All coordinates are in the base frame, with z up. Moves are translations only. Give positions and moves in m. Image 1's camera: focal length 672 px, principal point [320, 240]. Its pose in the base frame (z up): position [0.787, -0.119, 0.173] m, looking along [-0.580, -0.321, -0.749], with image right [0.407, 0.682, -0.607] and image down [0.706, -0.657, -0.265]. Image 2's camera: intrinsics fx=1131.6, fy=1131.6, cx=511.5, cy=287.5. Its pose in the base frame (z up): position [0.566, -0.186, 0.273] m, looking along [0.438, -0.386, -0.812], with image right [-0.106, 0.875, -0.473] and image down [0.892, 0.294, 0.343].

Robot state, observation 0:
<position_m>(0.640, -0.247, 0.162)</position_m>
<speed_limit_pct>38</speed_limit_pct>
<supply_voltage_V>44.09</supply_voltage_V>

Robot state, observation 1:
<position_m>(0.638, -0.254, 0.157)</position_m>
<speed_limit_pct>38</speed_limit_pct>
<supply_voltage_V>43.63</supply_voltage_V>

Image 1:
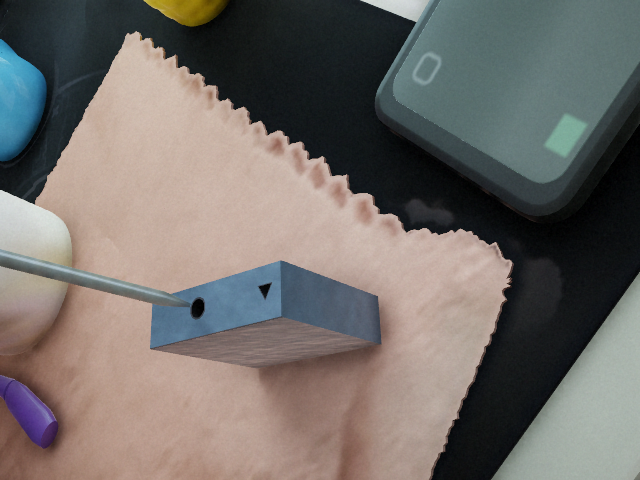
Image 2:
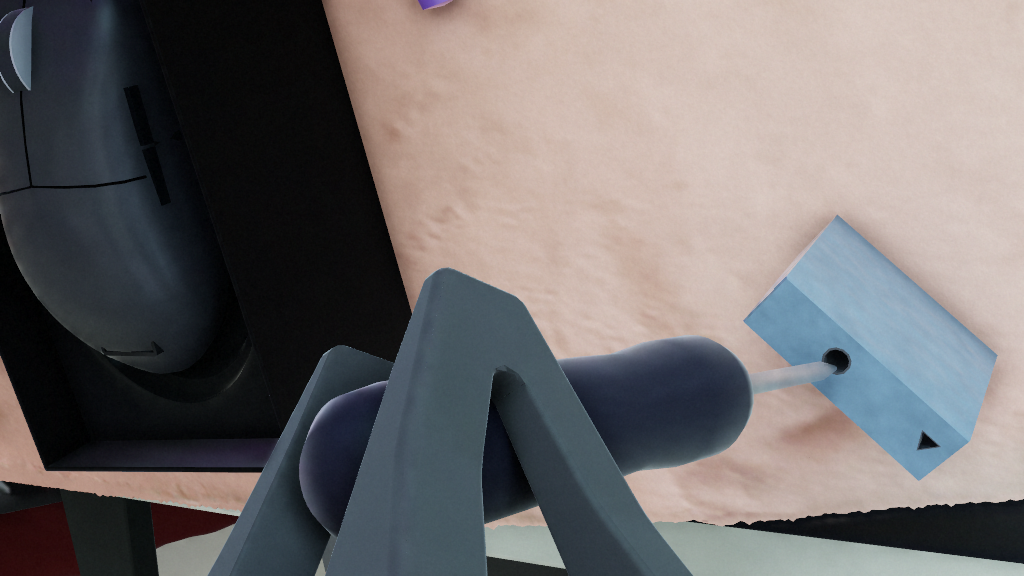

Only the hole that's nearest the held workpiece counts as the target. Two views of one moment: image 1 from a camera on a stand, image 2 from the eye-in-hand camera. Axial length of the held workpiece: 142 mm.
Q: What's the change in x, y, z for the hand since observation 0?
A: (-0.002, -0.007, -0.005)
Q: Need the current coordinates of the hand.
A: (0.638, -0.254, 0.157)
